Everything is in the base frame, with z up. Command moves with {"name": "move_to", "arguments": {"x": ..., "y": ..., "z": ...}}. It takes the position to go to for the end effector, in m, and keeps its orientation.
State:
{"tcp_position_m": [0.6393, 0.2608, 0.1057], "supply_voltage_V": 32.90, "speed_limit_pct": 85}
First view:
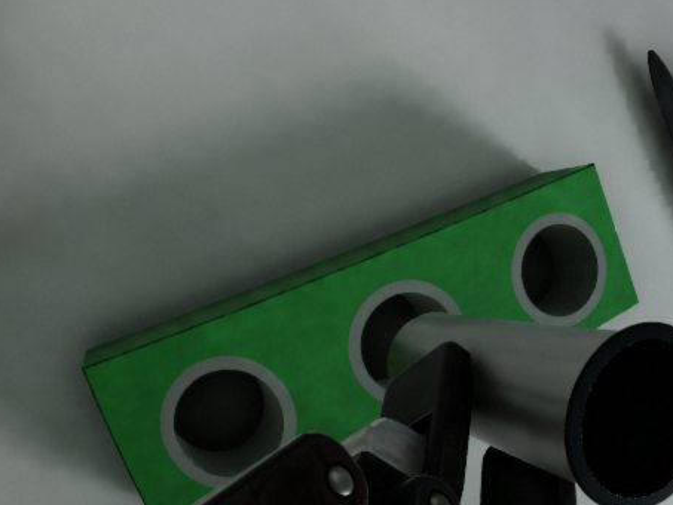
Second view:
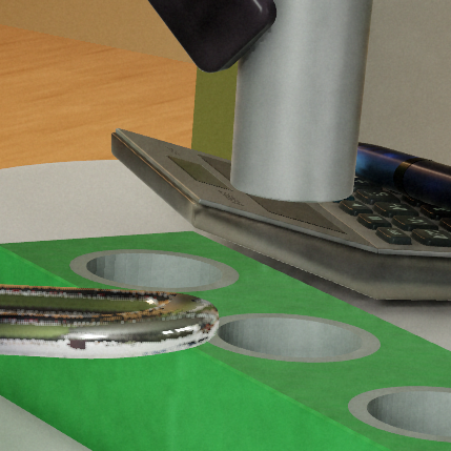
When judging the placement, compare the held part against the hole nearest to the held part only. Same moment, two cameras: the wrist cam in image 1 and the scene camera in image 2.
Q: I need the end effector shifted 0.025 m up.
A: {"name": "move_to", "arguments": {"x": 0.6393, "y": 0.2608, "z": 0.1307}}
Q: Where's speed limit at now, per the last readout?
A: 85%
